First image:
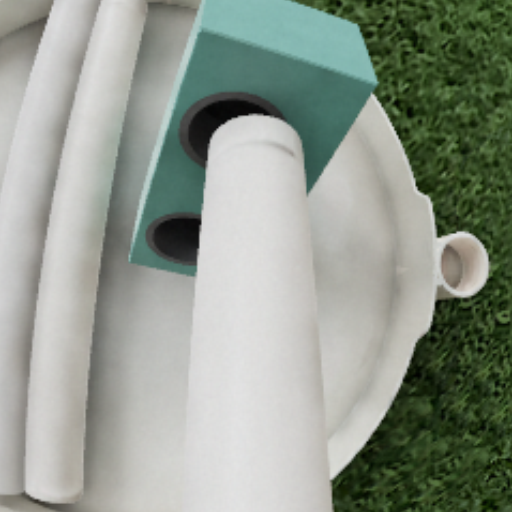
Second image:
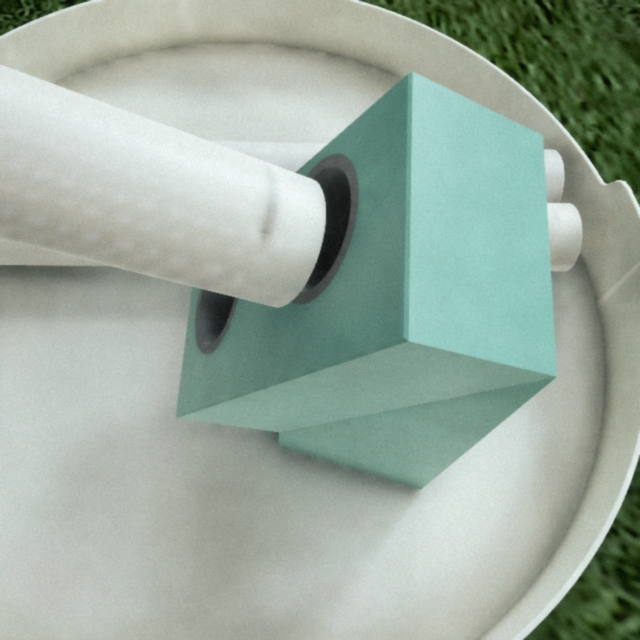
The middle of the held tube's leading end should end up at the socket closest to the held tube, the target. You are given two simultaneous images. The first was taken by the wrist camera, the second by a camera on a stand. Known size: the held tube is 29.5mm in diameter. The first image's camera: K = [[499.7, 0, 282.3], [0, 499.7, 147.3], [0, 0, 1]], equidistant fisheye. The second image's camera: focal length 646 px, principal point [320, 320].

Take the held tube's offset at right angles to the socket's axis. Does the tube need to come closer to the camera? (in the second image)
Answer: No.
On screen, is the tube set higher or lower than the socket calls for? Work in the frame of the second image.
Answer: lower
